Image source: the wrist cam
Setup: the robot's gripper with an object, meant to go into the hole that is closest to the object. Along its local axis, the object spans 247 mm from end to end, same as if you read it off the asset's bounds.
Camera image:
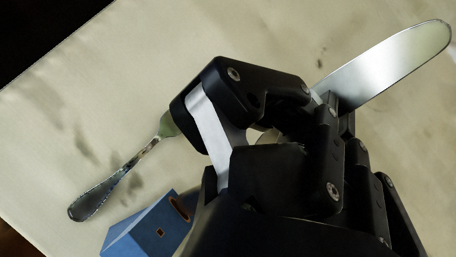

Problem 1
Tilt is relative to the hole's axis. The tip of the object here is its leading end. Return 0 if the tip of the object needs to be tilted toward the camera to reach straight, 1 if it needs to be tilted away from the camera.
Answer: 0

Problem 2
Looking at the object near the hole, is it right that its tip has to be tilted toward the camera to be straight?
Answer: Yes
